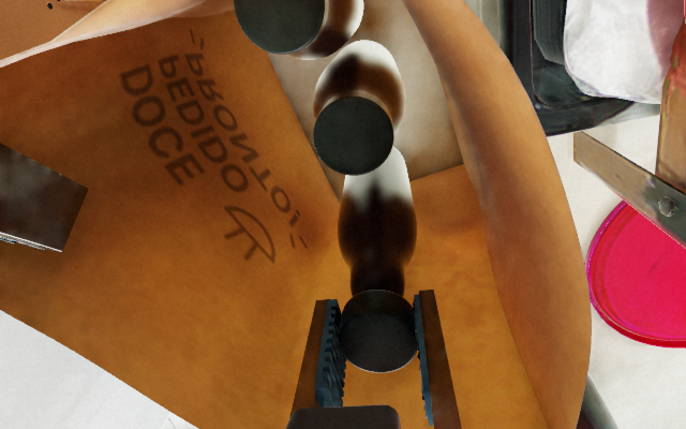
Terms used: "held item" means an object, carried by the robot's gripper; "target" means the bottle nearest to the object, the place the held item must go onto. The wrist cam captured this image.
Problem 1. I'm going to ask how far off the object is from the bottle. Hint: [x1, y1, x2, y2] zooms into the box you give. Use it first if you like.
[300, 250, 450, 400]
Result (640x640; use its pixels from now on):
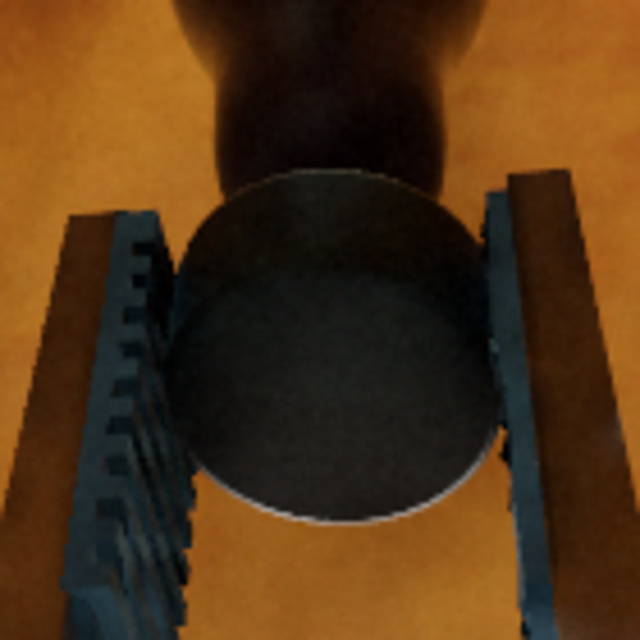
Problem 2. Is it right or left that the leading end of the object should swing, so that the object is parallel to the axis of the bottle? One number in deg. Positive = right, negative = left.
-2
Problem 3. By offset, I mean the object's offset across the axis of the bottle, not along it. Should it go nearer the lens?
No
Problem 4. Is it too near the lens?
Yes
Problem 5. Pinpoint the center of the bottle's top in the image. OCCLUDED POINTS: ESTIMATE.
[330, 197]
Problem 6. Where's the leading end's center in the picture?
[334, 295]
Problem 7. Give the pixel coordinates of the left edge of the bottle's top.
[234, 197]
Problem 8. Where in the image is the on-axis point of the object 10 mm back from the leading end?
[332, 366]
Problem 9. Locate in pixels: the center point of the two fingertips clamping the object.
[331, 283]
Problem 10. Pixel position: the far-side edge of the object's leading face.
[336, 415]
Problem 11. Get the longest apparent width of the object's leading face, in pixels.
320
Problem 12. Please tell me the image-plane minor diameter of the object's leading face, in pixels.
248
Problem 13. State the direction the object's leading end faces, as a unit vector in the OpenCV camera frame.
[0.10, -0.44, 0.89]
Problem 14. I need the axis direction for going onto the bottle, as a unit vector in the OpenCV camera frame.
[0.07, -0.45, 0.89]
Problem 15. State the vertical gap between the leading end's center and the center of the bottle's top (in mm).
21
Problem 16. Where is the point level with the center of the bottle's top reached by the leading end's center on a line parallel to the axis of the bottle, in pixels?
[332, 165]
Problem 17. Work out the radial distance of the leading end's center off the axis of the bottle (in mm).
4
